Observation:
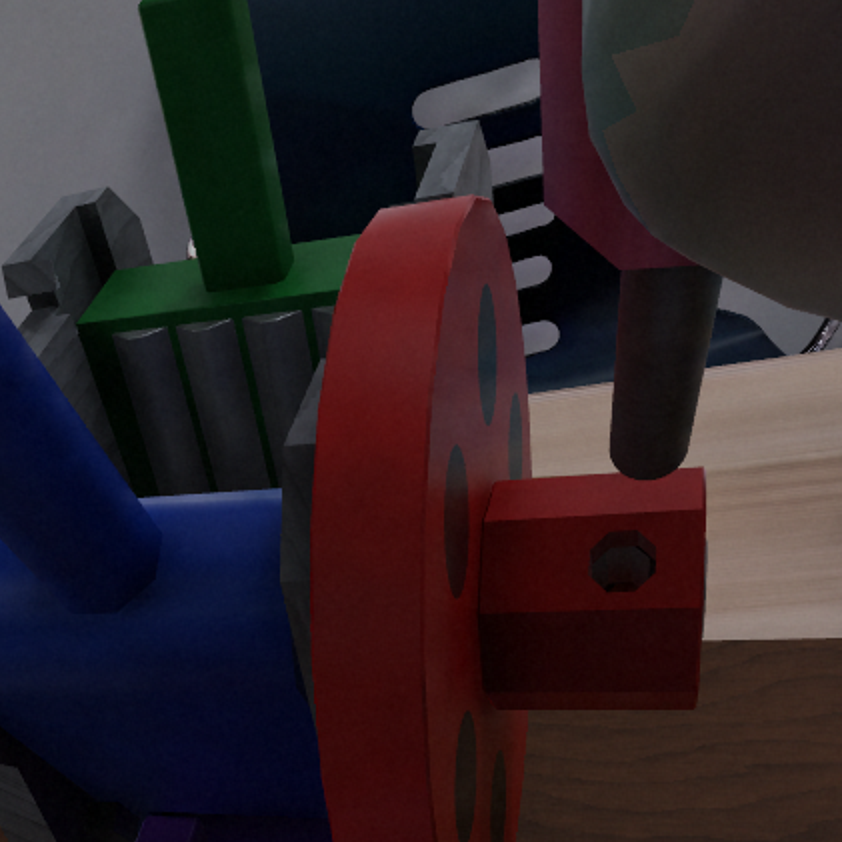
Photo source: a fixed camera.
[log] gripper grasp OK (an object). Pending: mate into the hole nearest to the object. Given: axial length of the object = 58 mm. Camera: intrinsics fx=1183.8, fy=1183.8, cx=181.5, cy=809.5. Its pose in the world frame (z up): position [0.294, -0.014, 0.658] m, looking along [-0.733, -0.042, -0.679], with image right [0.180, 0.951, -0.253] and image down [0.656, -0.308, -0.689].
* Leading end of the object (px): (646, 459)
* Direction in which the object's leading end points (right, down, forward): [0.31, 0.18, 0.94]
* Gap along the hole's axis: 29.3 mm
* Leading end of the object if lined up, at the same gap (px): (609, 432)
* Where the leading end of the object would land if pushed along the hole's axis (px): (650, 583)
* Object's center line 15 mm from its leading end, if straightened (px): (643, 357)

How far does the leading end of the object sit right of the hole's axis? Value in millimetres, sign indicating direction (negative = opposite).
2.3

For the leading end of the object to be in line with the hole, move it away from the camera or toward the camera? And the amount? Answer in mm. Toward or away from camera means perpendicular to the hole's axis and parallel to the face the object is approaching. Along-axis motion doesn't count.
Away, 2.4 mm

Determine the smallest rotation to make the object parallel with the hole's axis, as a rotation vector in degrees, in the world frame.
[4, 2, -2]

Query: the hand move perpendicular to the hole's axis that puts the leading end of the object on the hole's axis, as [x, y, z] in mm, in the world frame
[-2.7, -1.4, 1.3]

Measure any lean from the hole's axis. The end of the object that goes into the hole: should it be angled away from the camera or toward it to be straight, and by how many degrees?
Away from the camera, 4°

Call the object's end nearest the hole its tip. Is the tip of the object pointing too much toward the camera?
Yes

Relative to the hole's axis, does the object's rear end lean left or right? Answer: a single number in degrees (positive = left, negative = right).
-4

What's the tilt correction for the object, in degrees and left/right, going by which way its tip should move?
4° right
